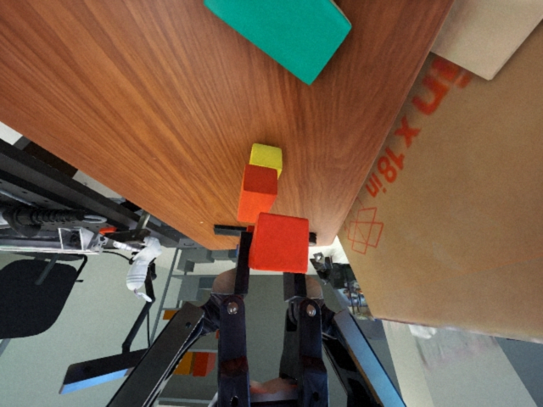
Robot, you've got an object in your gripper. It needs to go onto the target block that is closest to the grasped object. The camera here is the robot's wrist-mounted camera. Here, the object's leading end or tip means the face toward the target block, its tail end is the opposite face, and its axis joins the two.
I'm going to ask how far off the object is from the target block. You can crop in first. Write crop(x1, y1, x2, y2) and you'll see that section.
crop(200, 90, 440, 330)
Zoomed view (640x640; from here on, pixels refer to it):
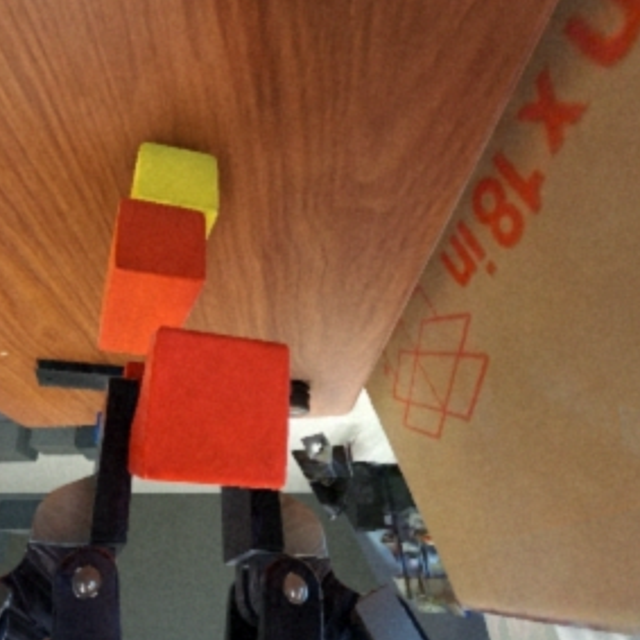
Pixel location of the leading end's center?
(191, 355)
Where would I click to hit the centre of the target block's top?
(145, 321)
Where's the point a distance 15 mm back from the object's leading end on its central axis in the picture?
(186, 414)
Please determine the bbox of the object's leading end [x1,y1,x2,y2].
[124, 323, 292, 375]
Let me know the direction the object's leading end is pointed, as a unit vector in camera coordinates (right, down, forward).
[0.08, -0.95, 0.29]
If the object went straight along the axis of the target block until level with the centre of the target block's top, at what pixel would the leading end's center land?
(192, 269)
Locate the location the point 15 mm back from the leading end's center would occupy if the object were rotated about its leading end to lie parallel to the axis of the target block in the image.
(191, 411)
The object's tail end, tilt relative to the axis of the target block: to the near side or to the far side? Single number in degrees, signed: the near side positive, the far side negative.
-14
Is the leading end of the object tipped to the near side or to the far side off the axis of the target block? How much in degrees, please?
14° to the near side
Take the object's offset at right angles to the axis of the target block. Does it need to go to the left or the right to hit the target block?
left
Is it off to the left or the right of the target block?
right
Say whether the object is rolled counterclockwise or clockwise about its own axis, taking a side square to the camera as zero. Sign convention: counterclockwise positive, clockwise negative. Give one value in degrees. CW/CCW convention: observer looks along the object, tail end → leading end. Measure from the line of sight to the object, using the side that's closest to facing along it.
-13
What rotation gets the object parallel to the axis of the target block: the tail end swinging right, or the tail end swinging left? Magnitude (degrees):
3° right
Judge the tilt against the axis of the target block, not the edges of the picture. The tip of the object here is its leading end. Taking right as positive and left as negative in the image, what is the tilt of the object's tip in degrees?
3°
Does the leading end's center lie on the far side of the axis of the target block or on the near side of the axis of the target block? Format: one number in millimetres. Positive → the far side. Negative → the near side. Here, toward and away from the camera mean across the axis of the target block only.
-34
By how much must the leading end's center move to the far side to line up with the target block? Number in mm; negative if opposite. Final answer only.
34
